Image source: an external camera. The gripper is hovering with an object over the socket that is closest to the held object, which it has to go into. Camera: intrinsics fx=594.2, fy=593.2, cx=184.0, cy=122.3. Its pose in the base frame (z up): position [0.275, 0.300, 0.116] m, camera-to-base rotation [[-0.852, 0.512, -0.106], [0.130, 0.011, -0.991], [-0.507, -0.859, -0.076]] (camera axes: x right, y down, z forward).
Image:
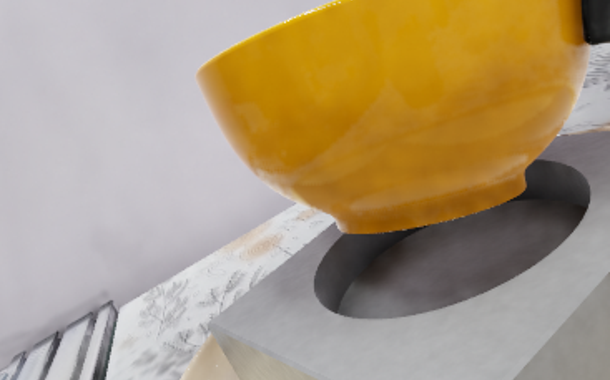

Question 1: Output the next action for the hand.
Tilt the object's upper end 11 deg to the left and 12 deg toward the viewer, pivoting on its bottom. Shift the object 5 mm away from the viewer. Then push it straight in.

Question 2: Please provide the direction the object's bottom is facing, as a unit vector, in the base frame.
[0.26, 0.12, -0.96]

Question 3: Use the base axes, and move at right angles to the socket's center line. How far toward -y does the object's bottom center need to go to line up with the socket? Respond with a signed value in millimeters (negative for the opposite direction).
5

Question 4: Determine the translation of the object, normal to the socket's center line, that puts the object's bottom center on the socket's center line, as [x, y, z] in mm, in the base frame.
[-0.9, -5.0, 0.0]

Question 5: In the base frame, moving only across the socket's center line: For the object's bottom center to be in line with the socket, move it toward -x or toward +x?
-x

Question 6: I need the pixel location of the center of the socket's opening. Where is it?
(436, 231)

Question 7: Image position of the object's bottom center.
(427, 207)

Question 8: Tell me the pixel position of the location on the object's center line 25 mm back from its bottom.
(402, 127)

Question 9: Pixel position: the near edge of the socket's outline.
(473, 297)

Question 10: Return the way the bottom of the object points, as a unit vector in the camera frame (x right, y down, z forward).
[0.28, 0.96, -0.07]

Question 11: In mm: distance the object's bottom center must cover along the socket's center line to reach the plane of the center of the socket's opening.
10 mm

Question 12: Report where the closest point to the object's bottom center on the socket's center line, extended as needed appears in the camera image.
(421, 203)

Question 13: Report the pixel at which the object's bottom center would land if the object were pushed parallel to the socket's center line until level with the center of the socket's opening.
(443, 235)

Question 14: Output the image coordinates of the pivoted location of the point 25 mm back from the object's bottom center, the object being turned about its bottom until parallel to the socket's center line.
(387, 136)
